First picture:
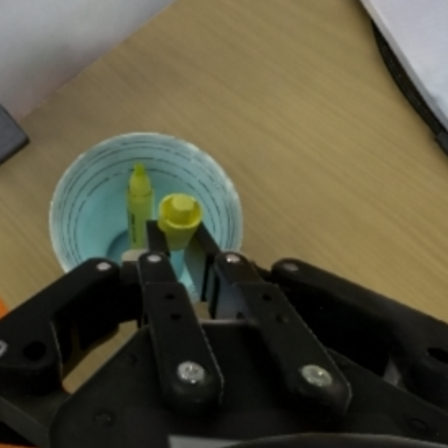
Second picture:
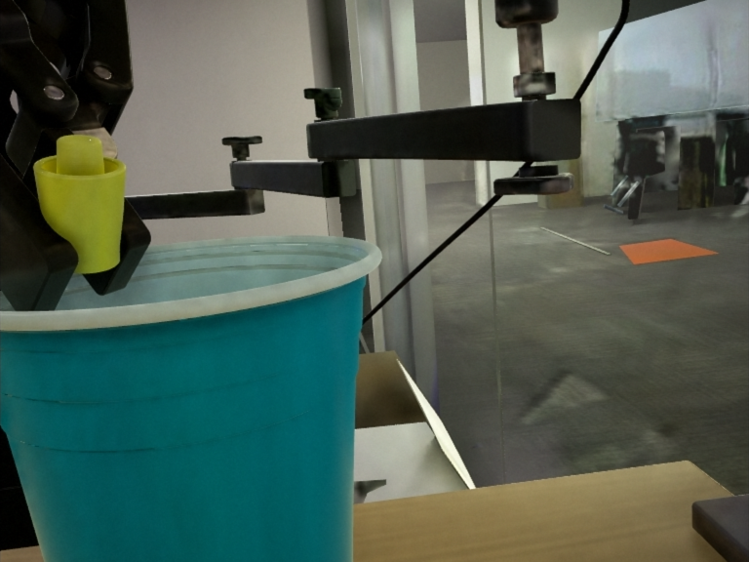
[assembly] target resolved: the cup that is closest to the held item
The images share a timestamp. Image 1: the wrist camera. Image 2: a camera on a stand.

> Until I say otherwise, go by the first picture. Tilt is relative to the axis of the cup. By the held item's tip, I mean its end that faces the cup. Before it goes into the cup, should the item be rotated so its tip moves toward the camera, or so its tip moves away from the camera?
It should be rotated so its tip moves away from the camera.
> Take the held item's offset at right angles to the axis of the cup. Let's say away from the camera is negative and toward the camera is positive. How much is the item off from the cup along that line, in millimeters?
+10.5 mm
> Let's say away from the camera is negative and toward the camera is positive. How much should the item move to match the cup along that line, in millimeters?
-10.5 mm
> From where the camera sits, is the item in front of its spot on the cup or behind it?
in front
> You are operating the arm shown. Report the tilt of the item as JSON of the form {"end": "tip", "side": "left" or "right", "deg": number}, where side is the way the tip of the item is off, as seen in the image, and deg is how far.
{"end": "tip", "side": "left", "deg": 2}
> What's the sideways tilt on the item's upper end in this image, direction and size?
Right, 2°
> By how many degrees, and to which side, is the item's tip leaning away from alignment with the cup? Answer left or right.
2 degrees, left
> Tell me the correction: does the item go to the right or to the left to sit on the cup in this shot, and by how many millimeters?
To the left, 15.9 millimeters
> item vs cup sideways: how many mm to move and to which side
15.9 mm, left
